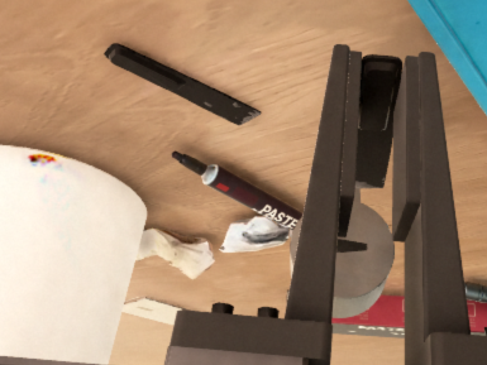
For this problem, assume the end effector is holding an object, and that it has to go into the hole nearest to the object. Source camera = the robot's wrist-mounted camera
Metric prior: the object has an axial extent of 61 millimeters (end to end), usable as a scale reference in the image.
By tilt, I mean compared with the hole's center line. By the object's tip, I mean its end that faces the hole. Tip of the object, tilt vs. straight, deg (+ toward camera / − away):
5°
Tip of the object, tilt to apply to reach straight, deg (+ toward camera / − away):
-5°
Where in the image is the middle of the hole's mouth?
(342, 246)
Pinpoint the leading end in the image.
(360, 188)
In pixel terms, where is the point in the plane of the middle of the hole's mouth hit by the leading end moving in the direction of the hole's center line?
(353, 221)
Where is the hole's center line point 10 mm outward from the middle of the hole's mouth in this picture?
(344, 235)
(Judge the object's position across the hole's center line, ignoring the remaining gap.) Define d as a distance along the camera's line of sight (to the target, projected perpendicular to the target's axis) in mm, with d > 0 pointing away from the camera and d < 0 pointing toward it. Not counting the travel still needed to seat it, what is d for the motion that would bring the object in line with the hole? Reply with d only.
-10
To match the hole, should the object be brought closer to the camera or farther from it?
Closer
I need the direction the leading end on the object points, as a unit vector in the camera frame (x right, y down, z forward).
[-0.06, 0.63, 0.78]
